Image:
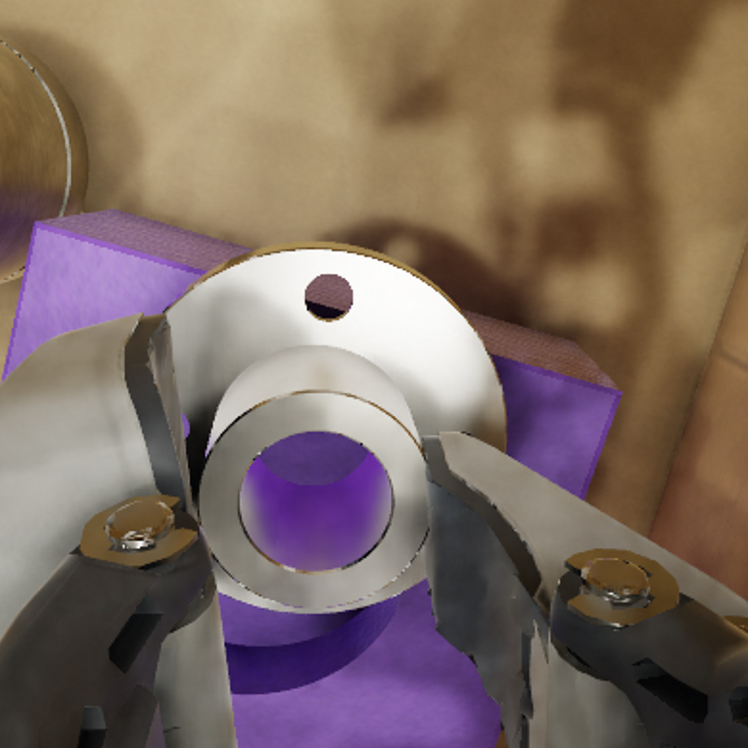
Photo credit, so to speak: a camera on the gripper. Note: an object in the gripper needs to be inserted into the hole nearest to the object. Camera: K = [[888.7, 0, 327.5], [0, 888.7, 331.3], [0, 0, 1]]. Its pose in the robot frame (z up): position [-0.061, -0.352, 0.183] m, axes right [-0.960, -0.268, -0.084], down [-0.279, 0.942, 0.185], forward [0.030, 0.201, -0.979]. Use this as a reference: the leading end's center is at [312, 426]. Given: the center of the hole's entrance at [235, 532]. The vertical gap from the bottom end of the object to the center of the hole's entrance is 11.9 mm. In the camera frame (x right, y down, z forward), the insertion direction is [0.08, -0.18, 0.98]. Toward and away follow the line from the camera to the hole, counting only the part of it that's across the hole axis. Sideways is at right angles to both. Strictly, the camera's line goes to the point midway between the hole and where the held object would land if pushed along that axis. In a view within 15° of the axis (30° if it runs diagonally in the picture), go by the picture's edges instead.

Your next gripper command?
Tilt the object's tail end 8 degrees to the left, pivoting on its leading end. Shift the object 4.7 mm to the left and 25.9 mm further from the camera. Then guide it straight in.
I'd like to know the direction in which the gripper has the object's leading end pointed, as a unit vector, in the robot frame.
[0.13, -0.03, -0.99]
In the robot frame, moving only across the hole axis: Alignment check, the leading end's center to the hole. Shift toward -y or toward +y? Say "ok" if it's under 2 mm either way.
+y
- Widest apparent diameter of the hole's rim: 358 px
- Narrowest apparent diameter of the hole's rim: 330 px
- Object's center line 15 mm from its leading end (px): [314, 466]
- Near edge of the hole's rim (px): [301, 371]
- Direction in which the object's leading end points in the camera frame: [-0.03, -0.25, 0.97]
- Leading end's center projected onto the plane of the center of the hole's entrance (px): [320, 404]
